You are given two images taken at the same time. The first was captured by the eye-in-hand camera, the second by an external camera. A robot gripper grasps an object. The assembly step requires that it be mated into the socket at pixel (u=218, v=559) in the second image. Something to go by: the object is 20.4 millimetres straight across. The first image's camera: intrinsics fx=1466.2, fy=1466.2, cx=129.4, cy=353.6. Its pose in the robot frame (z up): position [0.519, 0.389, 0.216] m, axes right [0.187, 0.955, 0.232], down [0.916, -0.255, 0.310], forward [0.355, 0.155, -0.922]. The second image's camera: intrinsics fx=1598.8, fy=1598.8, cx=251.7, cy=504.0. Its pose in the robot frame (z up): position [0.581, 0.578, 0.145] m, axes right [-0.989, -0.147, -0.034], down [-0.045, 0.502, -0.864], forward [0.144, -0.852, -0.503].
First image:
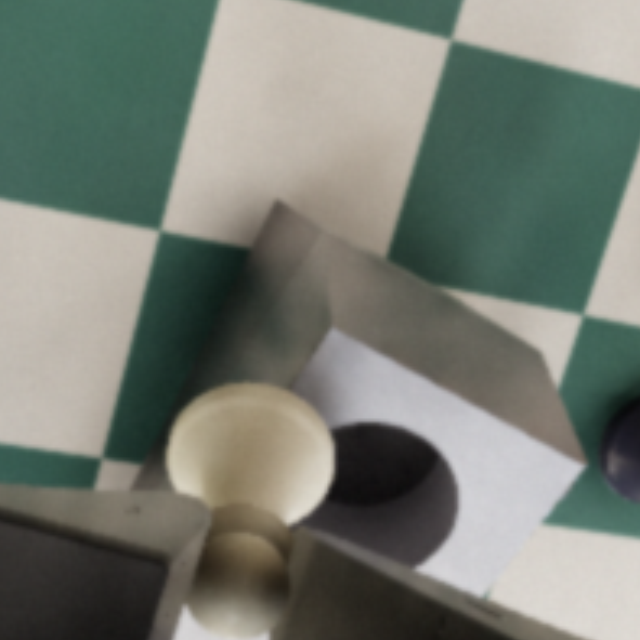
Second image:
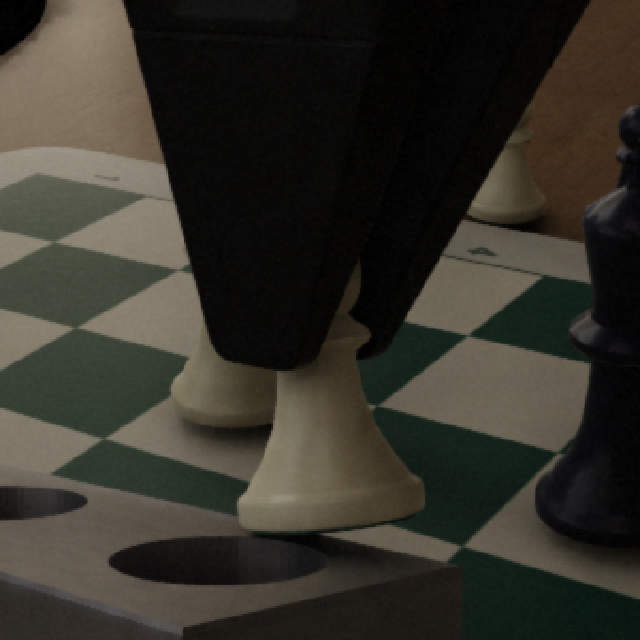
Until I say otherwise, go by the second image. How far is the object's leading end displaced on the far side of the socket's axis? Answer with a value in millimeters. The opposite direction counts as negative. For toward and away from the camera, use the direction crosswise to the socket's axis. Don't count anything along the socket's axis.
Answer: 11.8
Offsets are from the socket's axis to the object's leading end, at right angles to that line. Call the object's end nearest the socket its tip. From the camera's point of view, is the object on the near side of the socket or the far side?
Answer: The far side.
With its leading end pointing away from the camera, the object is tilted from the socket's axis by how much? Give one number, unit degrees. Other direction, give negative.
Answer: -4.2
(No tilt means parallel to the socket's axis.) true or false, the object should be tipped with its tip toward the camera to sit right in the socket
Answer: false
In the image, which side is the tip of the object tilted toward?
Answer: Right
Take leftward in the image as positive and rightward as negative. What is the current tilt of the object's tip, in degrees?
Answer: -6.5°
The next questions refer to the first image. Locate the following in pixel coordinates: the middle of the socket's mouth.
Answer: (368, 502)
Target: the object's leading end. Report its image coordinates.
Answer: (251, 449)
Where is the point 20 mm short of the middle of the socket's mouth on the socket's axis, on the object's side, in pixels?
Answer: (377, 587)
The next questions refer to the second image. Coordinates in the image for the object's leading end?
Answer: (333, 521)
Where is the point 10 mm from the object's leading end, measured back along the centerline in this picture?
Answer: (323, 430)
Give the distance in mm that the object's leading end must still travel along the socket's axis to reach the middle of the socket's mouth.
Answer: 1.7 mm
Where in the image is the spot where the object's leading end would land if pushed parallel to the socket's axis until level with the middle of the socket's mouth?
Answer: (332, 536)
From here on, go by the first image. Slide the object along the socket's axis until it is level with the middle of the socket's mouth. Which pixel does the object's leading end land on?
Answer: (251, 443)
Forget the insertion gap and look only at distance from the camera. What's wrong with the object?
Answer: Too close to the camera.
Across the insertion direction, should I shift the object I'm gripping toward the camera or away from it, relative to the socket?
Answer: I should shift it away from the camera.
